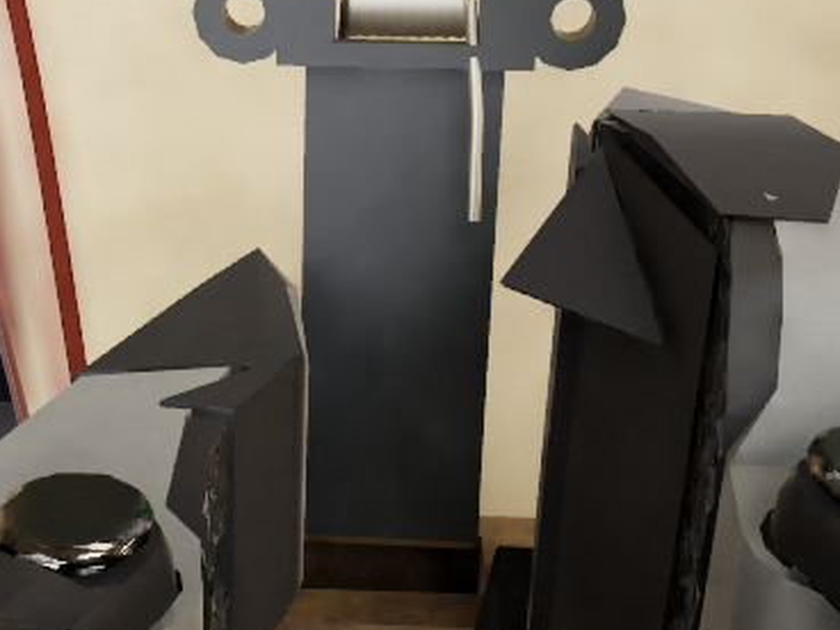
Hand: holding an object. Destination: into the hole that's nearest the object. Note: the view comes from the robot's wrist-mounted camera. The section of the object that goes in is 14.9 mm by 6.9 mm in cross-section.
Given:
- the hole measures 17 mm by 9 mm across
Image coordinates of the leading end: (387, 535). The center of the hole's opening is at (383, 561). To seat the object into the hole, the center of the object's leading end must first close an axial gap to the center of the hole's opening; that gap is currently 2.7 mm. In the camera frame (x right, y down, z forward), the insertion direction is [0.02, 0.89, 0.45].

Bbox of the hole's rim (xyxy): [281, 530, 486, 594]
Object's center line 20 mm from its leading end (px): (395, 313)
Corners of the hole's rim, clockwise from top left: (287, 530), (481, 536), (486, 594), (281, 588)
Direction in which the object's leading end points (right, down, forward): [0.00, 0.93, 0.37]
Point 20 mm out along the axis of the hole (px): (388, 352)
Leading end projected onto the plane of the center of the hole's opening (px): (386, 563)
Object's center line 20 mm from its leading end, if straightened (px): (393, 322)

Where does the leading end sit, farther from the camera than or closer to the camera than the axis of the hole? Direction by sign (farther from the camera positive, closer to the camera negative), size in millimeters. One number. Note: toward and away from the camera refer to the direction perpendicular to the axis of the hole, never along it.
-0.2

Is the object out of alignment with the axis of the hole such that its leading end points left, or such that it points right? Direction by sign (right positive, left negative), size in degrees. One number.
-1

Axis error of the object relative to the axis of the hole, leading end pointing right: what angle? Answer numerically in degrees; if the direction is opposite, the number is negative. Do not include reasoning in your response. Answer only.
-1

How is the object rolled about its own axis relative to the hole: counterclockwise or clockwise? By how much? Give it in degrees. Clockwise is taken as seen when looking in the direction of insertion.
1 degree clockwise

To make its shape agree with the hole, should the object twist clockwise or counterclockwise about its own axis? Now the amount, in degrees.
1 degree counterclockwise

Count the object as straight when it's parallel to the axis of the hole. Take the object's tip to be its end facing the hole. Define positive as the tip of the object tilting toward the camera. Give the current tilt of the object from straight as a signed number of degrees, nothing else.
5

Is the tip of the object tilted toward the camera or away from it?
toward
